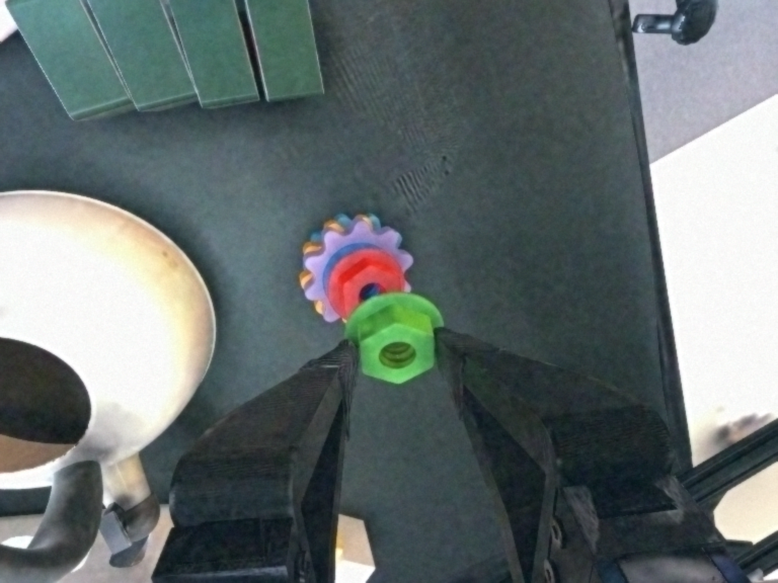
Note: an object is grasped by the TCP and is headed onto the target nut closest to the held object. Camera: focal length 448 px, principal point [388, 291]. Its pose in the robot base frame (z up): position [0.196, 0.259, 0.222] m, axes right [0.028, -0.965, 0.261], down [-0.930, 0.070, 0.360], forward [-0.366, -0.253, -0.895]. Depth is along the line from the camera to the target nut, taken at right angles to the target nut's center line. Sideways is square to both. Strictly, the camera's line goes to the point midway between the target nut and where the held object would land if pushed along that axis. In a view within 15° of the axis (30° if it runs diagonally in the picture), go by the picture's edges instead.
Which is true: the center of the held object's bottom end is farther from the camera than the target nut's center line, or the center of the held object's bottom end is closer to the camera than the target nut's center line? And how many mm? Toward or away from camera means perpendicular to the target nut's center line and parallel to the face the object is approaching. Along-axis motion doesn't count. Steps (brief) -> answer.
Leading end at [393, 329], target nut at [372, 297]
Gap along the axis ≈ 30.4 mm
Pushed straight on, it lands at [373, 297]
Its miss has a component of 0.7 px farther from the camera
Scale that way ≈ 2.19 px/mm
Offset = 0.7 / 2.19 = 0.3 mm
Answer: farther, 0.3 mm
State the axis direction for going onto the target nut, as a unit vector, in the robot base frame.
[0.00, 0.00, -1.00]
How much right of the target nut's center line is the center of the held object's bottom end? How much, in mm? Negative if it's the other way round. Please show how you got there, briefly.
Leading end at [393, 329], target nut at [372, 297]
Gap along the axis ≈ 30.4 mm
Pushed straight on, it lands at [373, 297]
Its miss has a component of 0.6 px right
Scale that way ≈ 2.44 px/mm
Offset = 0.6 / 2.44 = 0.2 mm
Answer: 0.2
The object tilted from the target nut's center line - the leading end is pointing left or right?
right
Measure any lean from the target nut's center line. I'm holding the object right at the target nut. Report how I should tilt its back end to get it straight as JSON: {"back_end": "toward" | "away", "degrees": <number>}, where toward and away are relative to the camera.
{"back_end": "toward", "degrees": 8}
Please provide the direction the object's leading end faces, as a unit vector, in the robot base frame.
[0.25, -0.17, -0.95]
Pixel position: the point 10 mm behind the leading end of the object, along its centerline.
[396, 349]
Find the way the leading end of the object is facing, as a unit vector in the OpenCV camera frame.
[-0.08, -0.59, 0.81]
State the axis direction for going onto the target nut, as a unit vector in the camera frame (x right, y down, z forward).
[-0.26, -0.36, 0.90]
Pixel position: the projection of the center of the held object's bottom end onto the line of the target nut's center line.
[392, 329]
